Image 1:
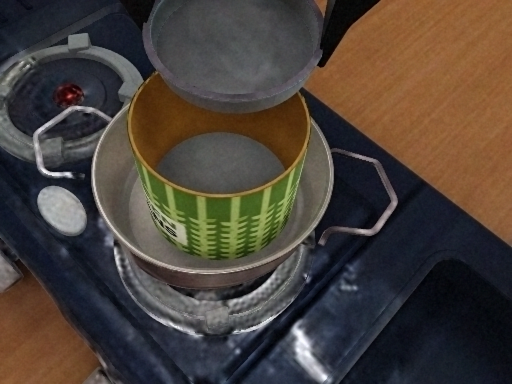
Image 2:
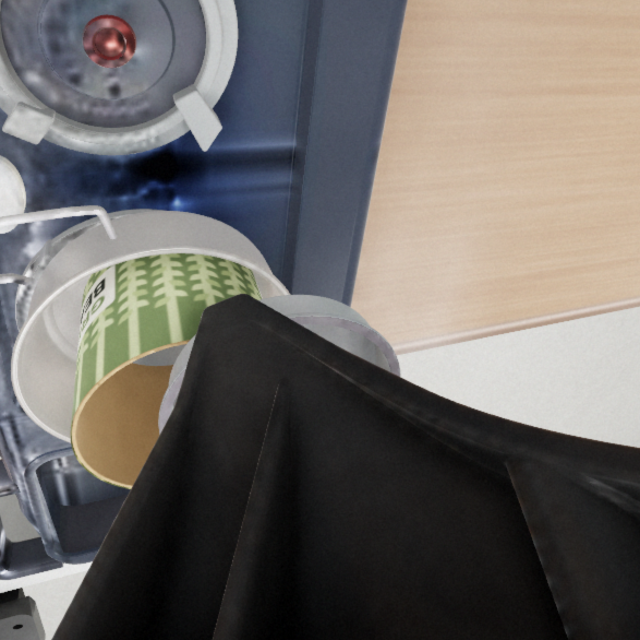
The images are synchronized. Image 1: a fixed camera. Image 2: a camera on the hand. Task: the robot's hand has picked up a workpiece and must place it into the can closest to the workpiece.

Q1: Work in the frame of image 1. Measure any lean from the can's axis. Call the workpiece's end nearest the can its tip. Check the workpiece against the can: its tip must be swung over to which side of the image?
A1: Left
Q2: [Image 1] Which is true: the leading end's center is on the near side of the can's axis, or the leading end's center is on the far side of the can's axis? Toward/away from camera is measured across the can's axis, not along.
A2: Far side
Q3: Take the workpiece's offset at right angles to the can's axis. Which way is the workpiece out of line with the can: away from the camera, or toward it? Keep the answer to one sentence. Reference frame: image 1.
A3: It is out of line away from the camera.
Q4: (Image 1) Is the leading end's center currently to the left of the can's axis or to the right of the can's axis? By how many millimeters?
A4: 5 mm right
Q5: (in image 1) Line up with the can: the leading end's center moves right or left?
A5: Left
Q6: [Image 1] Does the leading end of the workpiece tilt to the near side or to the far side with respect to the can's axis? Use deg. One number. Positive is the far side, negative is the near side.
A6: 3
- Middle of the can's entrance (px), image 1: [220, 118]
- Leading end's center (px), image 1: [235, 49]
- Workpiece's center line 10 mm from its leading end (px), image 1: [235, 28]
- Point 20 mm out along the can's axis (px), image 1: [220, 77]
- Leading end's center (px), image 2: [276, 375]
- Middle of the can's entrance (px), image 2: [188, 420]
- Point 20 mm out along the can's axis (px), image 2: [198, 489]
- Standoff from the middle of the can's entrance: 4 mm
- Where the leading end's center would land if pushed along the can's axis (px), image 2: [272, 364]
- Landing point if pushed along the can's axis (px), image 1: [235, 57]
